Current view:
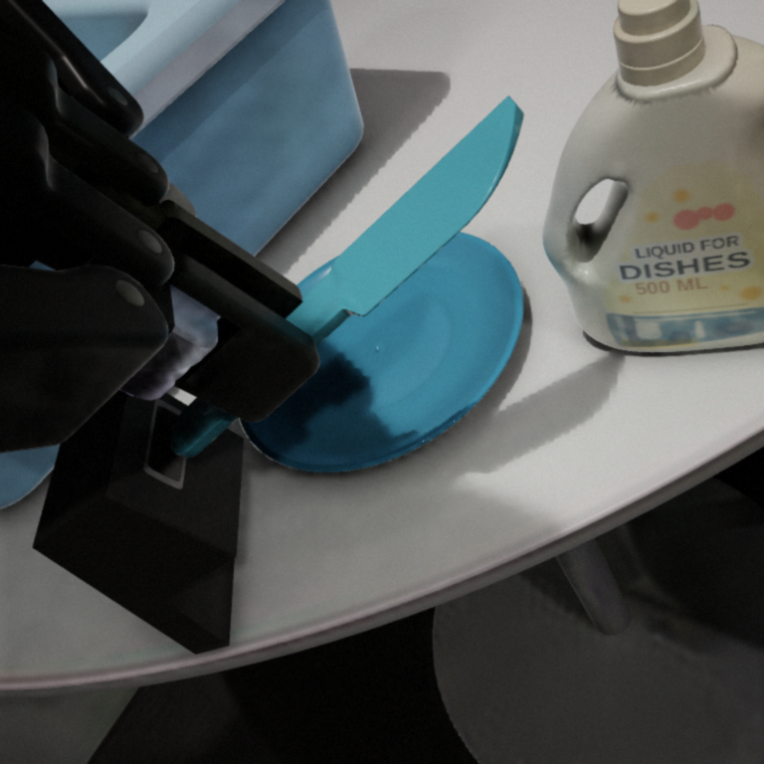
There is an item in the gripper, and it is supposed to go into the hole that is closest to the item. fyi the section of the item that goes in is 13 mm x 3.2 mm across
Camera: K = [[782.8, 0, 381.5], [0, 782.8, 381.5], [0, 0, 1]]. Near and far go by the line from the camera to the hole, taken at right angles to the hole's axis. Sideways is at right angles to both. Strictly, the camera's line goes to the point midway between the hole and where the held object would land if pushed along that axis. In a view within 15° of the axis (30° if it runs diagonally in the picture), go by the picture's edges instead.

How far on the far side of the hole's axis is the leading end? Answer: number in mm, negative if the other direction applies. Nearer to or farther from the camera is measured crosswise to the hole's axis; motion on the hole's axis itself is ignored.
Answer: -0.8
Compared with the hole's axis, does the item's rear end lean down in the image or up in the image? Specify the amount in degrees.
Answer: 6° up
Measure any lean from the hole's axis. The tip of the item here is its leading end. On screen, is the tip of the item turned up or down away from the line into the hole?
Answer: down
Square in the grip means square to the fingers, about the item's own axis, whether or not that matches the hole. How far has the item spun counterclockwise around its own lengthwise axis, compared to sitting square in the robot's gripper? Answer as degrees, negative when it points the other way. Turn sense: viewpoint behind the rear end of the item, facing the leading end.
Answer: -1
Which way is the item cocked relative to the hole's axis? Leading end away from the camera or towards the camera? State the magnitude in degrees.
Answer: 8° towards
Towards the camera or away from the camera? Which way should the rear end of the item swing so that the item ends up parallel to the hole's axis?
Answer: Towards
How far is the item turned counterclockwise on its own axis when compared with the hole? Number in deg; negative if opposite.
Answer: 5
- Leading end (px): (174, 446)
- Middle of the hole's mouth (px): (168, 442)
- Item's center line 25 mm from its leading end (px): (247, 379)
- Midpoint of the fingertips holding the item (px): (282, 354)
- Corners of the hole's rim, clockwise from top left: (157, 403), (188, 420), (180, 483), (147, 467)
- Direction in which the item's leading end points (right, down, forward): [-0.72, 0.61, 0.32]
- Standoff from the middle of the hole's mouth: 1.4 mm
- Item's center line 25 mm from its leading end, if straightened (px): (248, 393)
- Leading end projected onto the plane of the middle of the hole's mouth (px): (170, 449)
